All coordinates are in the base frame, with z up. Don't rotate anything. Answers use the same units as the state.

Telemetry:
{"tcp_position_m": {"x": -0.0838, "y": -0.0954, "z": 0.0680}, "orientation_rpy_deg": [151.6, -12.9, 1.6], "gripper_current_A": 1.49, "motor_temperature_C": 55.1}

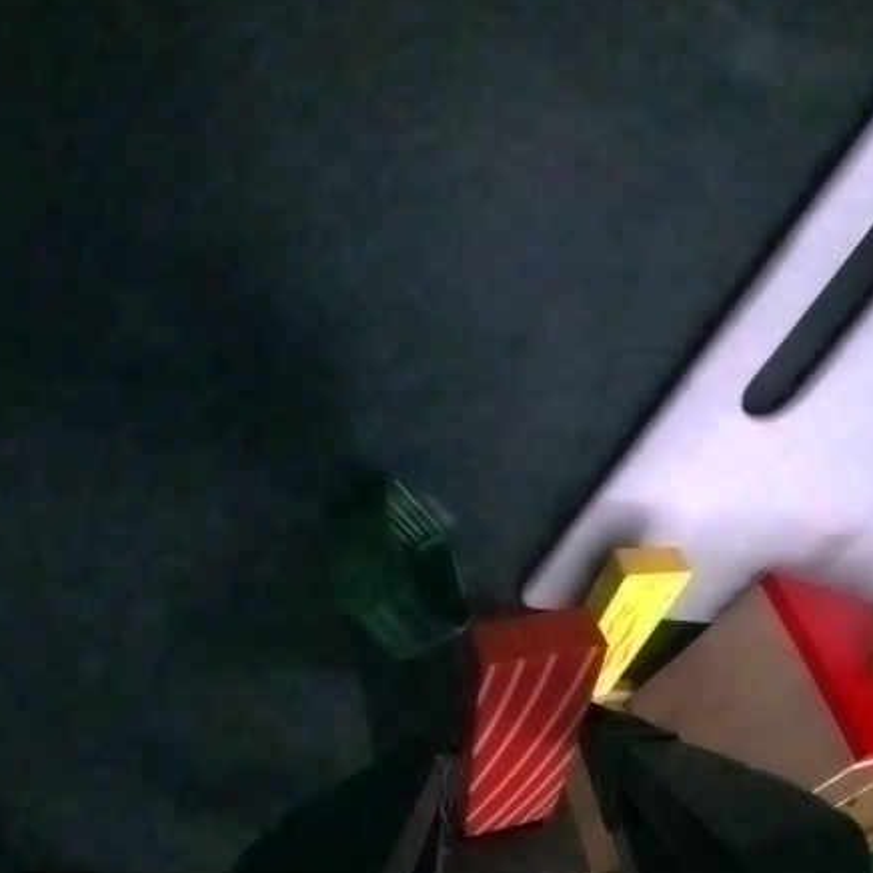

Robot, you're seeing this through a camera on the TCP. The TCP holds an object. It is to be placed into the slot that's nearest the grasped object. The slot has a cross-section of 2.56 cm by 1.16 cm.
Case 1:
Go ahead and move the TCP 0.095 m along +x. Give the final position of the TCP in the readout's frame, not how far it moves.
{"x": 0.0112, "y": -0.0954, "z": 0.0680}
